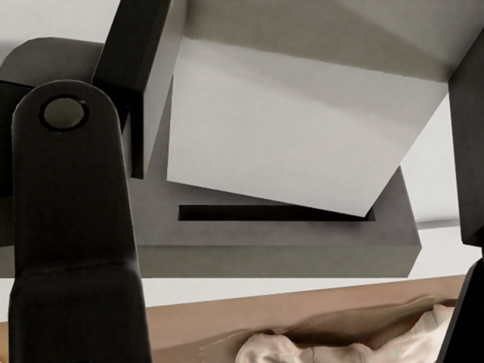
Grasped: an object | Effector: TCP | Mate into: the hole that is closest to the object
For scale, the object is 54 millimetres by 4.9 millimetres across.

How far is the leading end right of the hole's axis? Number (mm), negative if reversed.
-3.2
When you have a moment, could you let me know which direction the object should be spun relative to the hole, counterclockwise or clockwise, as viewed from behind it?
Counterclockwise
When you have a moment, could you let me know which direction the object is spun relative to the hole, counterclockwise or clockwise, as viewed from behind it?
Clockwise
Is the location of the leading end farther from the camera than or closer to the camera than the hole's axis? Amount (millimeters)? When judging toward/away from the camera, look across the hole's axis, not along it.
1.1 mm farther
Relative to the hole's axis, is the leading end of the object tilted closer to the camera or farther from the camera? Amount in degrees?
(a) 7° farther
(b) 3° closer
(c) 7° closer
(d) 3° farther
a
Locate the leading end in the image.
[267, 191]
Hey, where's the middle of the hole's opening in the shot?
[276, 213]
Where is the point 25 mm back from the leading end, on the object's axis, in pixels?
[286, 136]
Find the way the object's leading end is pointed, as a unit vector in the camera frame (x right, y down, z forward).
[-0.14, 0.53, 0.84]
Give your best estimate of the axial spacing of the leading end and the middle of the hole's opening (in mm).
7.6
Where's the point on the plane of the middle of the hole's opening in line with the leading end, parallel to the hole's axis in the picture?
[265, 208]
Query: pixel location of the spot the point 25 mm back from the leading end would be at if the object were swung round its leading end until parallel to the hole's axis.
[273, 124]
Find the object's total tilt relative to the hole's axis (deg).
10
